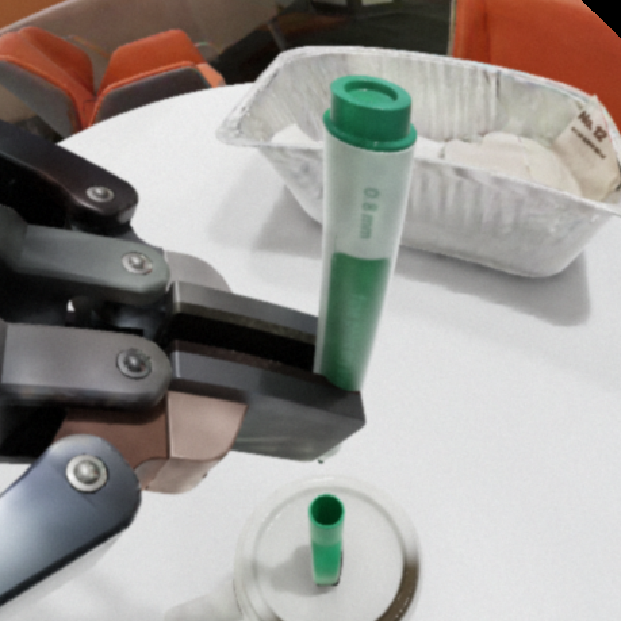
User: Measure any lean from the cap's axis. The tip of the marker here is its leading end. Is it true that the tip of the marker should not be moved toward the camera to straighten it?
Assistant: No
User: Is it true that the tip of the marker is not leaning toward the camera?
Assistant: Yes
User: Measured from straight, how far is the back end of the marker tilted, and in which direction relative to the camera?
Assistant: 6°, toward the camera
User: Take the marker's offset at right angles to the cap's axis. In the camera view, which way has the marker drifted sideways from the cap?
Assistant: To the left
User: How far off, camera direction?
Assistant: 6.6 mm too far from the camera.
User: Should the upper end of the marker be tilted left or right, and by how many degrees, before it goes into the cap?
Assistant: Left, 7 degrees
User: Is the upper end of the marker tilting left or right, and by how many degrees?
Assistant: Right, 7 degrees
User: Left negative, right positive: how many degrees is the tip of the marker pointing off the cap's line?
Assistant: -7°
